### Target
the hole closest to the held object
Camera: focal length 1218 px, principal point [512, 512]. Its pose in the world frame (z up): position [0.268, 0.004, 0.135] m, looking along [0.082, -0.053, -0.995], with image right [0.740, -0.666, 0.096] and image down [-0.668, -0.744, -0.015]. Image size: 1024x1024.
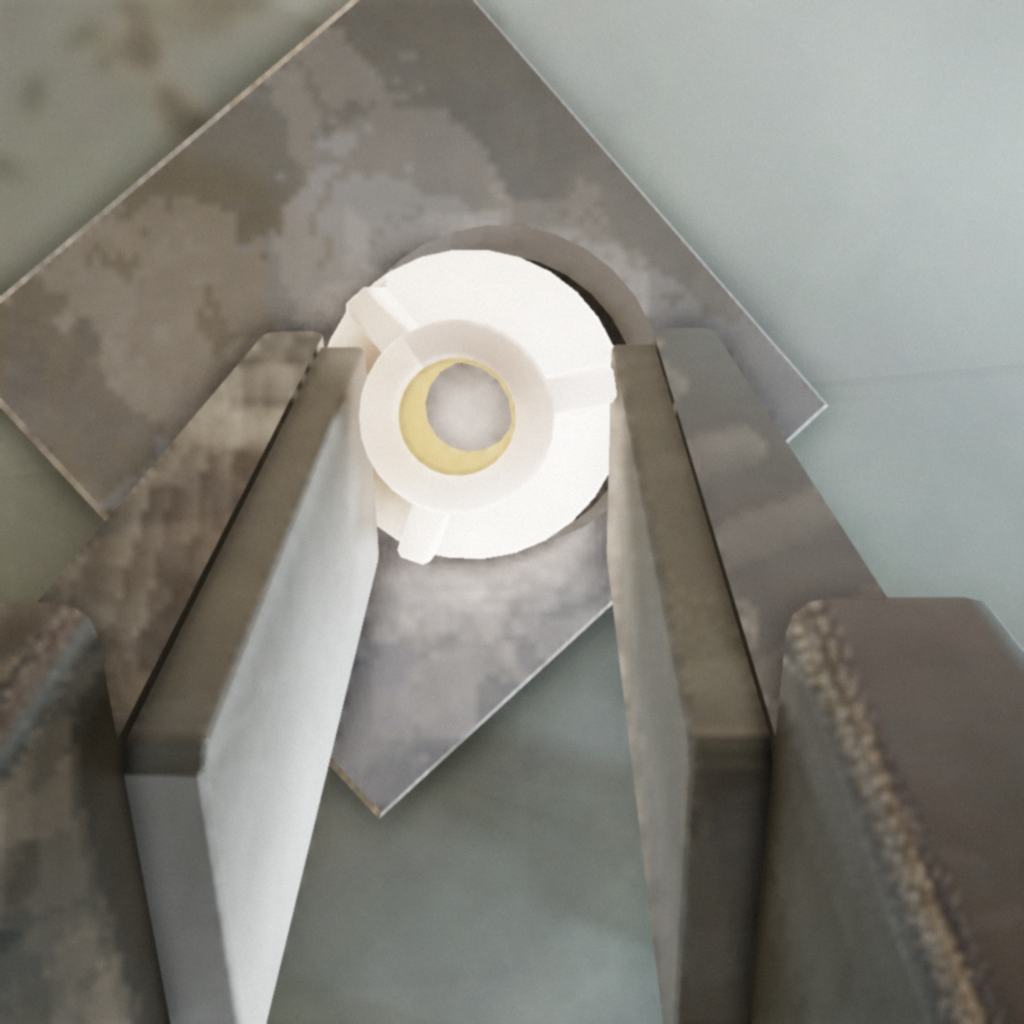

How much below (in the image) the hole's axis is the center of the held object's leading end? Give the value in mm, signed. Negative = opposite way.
2.5
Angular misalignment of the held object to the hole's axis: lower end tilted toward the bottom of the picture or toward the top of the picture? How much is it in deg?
8° up
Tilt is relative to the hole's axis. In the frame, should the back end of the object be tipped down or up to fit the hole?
up
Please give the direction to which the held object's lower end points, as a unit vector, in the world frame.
[0.18, 0.03, -0.98]
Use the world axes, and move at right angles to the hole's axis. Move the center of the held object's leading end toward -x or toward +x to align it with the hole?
+x
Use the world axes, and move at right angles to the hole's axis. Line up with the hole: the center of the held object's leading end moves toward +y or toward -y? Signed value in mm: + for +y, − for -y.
-0.3
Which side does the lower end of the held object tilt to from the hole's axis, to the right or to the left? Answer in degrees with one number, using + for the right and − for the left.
7
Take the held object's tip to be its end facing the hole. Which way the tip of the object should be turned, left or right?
It should be turned to the left.
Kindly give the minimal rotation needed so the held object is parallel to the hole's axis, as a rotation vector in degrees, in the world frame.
[-2, 11, 0]
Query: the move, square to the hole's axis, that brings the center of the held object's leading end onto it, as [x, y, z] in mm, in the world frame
[4.1, -0.3, 0.0]
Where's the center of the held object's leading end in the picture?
[471, 405]
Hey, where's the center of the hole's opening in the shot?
[504, 386]
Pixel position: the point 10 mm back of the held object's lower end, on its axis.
[464, 411]
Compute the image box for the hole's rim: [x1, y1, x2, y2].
[342, 226, 661, 547]
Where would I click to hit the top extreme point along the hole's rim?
[504, 224]
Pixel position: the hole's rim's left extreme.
[340, 384]
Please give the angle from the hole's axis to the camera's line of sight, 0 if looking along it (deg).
8
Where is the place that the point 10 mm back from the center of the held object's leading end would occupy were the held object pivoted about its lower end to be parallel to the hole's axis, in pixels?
[480, 391]
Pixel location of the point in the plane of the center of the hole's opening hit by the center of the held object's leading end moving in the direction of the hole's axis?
[465, 415]
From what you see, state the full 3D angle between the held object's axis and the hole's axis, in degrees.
11
